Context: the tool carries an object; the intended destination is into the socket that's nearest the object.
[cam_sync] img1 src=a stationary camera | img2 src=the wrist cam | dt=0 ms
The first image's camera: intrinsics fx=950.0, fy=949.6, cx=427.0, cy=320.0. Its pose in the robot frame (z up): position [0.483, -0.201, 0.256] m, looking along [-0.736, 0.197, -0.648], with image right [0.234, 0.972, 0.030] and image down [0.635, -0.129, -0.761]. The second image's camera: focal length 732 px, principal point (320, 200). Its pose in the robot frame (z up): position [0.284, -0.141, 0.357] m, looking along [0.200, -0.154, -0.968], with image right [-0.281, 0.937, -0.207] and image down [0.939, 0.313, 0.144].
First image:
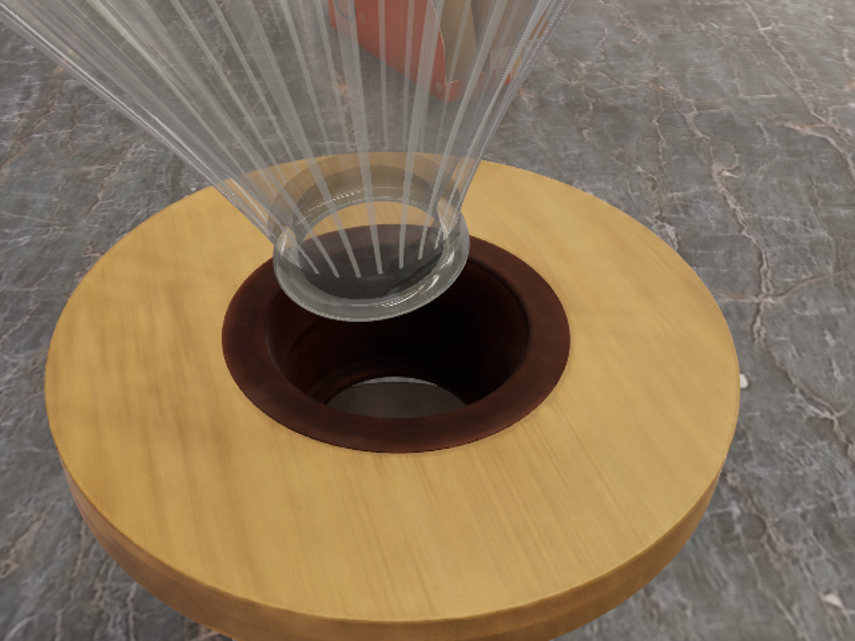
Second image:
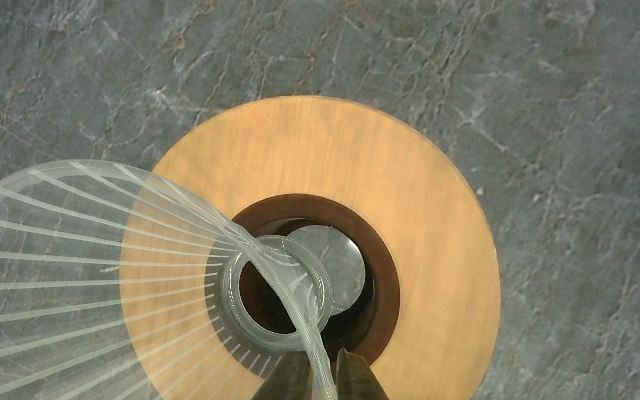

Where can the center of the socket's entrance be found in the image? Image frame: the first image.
(397, 322)
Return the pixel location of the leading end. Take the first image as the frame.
(372, 252)
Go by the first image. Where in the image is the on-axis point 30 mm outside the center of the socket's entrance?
(398, 178)
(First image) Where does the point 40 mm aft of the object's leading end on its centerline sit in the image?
(332, 45)
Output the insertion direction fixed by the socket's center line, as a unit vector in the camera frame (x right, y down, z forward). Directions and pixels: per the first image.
[-0.03, 0.76, 0.65]
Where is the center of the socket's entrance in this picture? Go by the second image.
(299, 293)
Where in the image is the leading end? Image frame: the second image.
(279, 290)
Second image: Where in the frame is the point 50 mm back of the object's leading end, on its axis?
(185, 355)
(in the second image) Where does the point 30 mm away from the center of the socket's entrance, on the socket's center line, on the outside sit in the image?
(272, 323)
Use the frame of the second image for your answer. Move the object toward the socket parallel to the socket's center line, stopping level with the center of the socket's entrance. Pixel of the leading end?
(290, 279)
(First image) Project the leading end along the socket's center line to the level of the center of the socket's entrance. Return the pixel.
(372, 312)
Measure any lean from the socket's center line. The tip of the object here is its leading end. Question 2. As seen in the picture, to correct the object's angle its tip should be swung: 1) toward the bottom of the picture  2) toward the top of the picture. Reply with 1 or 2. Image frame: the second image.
1
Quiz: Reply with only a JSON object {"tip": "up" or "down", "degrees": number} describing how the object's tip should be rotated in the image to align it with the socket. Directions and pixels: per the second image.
{"tip": "down", "degrees": 2}
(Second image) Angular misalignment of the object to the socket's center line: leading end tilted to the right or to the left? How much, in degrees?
Right, 10°
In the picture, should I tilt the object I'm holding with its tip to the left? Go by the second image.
Yes
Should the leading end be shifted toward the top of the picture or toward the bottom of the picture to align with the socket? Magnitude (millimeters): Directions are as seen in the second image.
Down, 4.3 mm
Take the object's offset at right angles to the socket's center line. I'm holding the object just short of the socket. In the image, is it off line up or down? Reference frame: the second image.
up
